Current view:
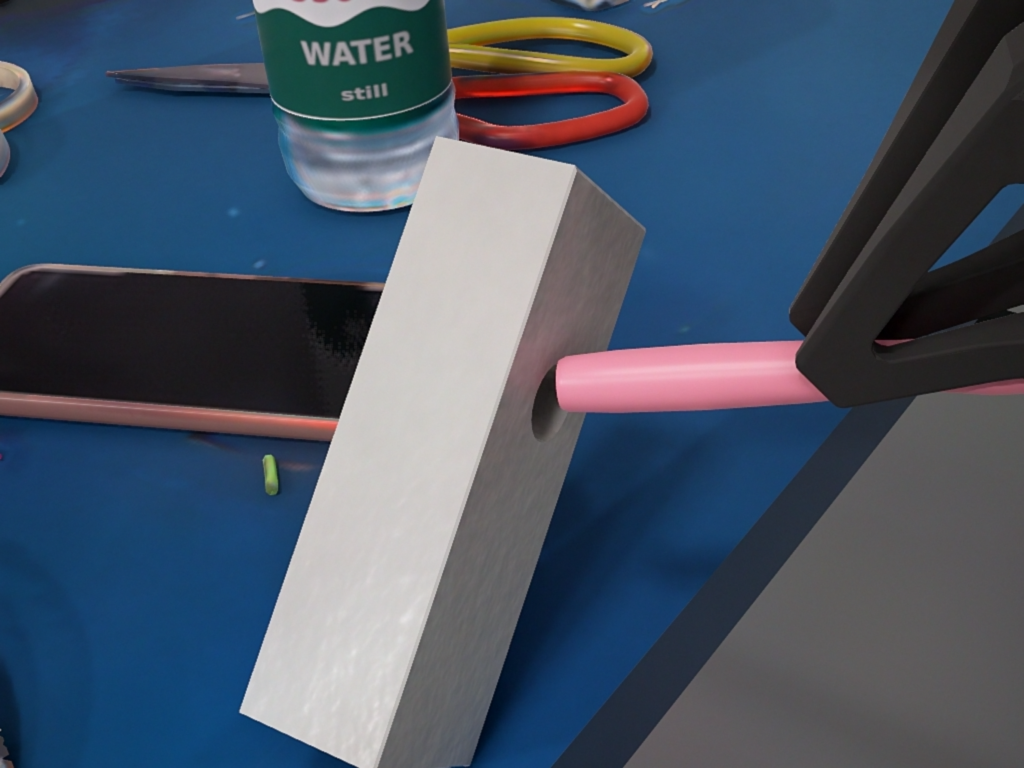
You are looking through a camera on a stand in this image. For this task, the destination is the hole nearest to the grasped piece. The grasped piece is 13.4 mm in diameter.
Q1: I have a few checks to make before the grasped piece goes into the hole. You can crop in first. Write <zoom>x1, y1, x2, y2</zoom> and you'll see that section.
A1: <zoom>460, 210, 790, 540</zoom>
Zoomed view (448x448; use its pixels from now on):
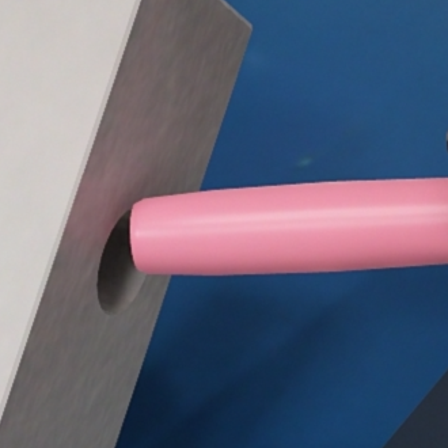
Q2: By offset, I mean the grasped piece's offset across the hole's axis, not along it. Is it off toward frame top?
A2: Yes
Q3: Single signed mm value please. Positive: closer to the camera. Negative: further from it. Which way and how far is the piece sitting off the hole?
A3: 6.9
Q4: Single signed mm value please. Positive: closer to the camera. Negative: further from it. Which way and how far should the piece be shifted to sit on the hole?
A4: -6.9
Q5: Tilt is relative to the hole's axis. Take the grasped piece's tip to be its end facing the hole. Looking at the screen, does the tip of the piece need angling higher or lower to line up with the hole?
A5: Higher
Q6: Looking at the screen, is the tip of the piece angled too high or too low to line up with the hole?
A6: Too low
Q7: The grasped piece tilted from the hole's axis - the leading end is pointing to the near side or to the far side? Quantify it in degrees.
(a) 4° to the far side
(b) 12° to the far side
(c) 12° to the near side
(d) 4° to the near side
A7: c
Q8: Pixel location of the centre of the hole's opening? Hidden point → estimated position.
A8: (125, 261)
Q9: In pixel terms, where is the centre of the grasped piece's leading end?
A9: (137, 236)
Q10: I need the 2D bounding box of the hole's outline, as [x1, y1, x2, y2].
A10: [96, 206, 153, 315]
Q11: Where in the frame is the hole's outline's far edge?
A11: (148, 267)
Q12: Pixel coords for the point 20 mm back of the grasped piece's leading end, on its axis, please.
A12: (265, 230)
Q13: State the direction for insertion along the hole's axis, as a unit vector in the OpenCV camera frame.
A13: [-0.85, -0.25, 0.46]
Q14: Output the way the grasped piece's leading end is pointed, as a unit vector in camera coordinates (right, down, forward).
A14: [-0.97, 0.05, 0.24]
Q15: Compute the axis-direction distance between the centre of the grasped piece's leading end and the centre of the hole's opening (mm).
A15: 4.0 mm
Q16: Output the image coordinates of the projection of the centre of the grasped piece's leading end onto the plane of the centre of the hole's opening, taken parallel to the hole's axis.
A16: (115, 230)
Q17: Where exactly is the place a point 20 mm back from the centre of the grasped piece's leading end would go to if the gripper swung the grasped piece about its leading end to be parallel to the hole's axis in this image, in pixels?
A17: (253, 270)
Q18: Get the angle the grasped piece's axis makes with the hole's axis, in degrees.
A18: 22°
